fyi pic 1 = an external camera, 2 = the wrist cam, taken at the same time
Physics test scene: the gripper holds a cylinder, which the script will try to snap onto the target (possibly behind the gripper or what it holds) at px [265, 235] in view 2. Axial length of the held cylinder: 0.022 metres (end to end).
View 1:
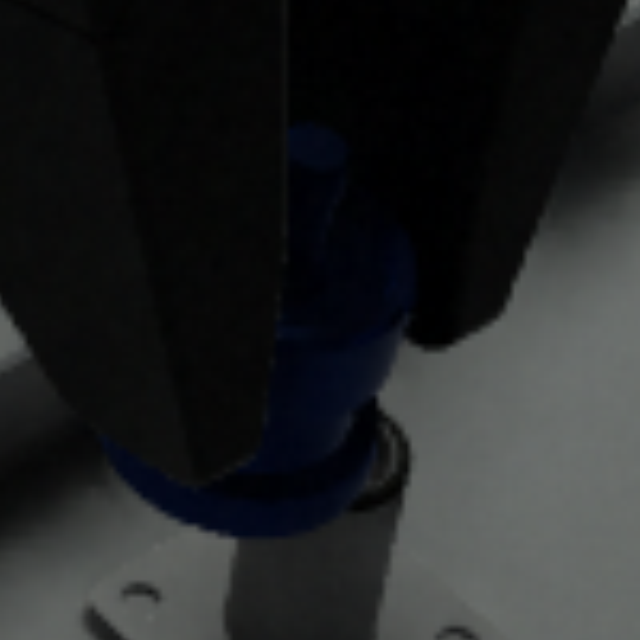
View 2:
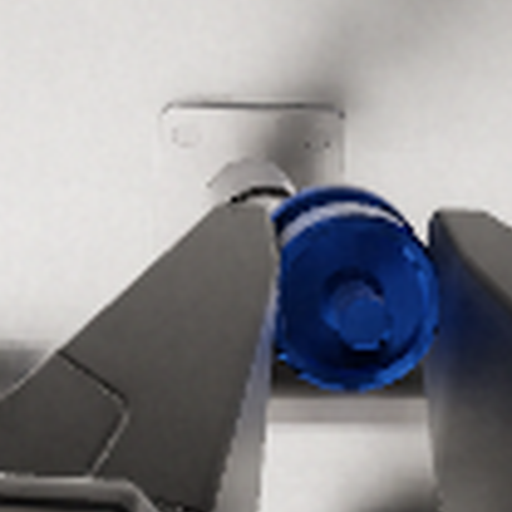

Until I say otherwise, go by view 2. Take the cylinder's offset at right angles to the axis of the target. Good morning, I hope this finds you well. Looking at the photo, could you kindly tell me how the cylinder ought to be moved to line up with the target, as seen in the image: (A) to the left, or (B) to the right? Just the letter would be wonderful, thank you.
A

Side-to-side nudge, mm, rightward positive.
-5 mm

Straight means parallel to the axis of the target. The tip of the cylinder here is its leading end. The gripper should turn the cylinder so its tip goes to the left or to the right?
So the tip goes to the left.

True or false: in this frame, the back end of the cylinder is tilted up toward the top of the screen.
True

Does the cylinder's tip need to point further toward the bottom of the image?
No

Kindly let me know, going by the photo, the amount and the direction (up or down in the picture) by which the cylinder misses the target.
Down, 2 mm

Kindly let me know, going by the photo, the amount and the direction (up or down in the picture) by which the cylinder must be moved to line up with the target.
Up, 2 mm
